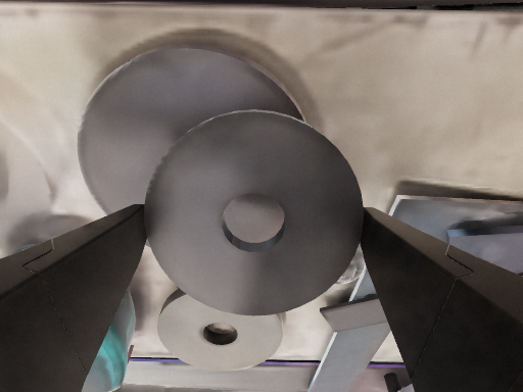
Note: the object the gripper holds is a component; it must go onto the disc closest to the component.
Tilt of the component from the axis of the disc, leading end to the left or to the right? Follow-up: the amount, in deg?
2.6 degrees right
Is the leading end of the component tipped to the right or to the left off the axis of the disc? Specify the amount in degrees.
2.6 degrees right
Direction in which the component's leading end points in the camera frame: [0.00, -0.31, 0.95]
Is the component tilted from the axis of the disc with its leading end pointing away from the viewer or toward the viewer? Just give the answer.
Away
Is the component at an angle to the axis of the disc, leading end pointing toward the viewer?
No
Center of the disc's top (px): (197, 172)
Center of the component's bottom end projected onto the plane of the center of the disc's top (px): (256, 175)
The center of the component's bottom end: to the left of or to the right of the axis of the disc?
Right
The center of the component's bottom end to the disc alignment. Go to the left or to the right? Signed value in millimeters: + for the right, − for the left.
-25
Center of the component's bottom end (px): (254, 215)
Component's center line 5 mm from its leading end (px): (253, 220)
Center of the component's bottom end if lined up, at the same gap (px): (184, 211)
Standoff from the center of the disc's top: 30 mm
